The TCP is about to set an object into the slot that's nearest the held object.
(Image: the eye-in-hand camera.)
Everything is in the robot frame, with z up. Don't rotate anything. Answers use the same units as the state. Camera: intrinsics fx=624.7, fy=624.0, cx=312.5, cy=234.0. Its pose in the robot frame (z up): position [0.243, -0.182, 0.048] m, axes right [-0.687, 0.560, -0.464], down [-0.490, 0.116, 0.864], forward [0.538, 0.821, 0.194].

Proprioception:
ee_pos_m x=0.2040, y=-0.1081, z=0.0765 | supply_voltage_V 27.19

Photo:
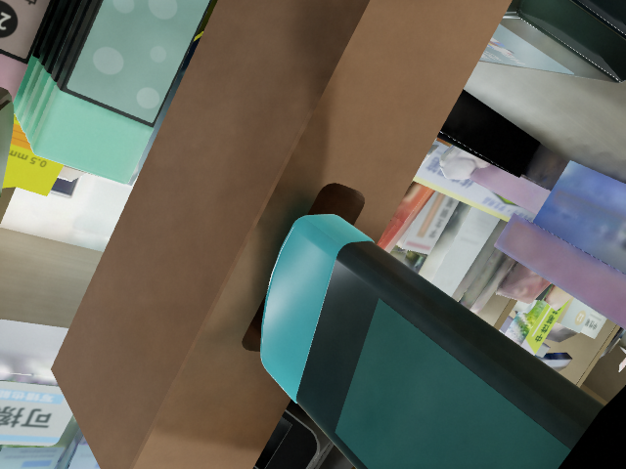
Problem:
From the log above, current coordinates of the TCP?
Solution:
x=0.2040, y=-0.1081, z=0.0765
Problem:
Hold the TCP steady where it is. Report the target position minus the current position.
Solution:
x=0.0000, y=0.0000, z=0.0000
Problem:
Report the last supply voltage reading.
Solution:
27.19 V
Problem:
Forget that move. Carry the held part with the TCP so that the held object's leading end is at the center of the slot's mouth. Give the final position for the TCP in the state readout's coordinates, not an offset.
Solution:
x=0.2039, y=-0.1037, z=0.0744
